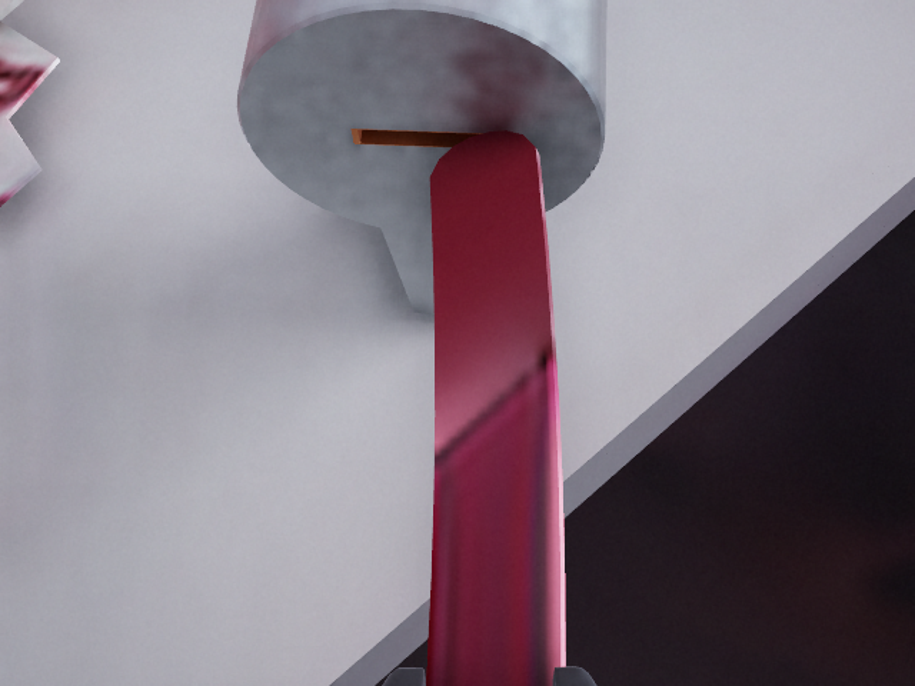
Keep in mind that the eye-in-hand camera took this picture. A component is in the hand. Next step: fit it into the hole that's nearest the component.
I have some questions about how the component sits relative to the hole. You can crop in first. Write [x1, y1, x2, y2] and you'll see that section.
[270, 30, 710, 470]
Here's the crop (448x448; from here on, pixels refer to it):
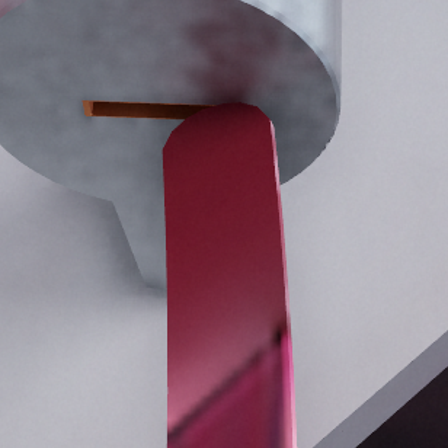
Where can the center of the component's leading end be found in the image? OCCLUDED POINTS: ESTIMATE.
[219, 108]
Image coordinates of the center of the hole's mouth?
[152, 110]
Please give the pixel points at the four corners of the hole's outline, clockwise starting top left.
[88, 101], [215, 105], [216, 120], [91, 115]
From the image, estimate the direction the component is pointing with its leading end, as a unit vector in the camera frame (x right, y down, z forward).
[0.01, -0.90, 0.44]
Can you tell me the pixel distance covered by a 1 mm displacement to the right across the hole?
7.4
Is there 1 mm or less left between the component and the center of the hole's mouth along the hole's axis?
Yes
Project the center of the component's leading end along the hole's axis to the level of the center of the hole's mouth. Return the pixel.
[219, 106]
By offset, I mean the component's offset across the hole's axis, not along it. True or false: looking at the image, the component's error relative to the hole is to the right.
True
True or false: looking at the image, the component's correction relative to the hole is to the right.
False
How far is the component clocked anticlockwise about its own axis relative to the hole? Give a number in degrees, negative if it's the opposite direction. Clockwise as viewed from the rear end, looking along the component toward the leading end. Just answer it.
+19.4
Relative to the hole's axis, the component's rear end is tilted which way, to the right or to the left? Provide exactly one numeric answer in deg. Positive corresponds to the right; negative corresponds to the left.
+3.4
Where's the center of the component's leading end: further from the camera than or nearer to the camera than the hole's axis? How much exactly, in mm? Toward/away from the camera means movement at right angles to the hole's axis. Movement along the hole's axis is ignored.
2.4 mm nearer
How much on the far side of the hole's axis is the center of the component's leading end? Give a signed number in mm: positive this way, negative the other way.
-2.4
